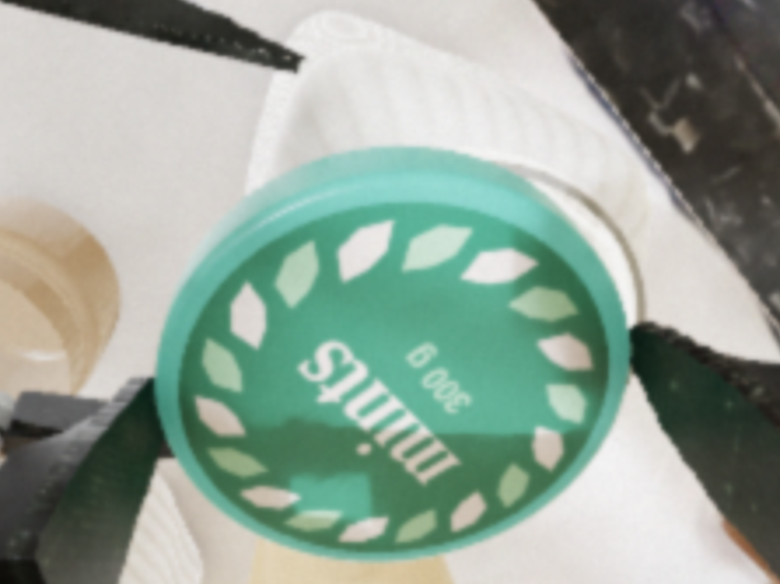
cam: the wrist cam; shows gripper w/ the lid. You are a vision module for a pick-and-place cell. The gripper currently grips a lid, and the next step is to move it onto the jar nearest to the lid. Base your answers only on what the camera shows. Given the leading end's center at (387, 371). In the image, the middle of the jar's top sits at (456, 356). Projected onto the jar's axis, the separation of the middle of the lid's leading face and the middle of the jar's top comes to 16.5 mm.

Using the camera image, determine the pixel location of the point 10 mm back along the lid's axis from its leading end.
(392, 401)
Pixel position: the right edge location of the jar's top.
(647, 296)
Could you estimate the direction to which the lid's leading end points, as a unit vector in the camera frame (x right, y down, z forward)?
[-0.05, -0.59, 0.80]
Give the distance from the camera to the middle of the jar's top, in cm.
15.5 cm
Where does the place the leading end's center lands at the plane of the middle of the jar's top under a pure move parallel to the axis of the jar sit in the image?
(379, 334)
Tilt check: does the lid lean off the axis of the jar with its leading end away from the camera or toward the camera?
toward
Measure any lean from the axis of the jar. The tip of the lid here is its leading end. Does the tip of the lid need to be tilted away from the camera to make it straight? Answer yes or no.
yes
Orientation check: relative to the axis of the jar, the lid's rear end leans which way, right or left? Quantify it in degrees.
left, 2°
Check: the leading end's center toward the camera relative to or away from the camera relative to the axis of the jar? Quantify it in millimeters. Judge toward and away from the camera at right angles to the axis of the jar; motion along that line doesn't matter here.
toward, 11 mm
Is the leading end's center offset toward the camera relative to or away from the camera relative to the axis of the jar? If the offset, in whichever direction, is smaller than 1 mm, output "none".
toward
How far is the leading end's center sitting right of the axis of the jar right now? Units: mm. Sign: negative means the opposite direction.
-15
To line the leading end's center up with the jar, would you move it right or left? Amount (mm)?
right, 15 mm
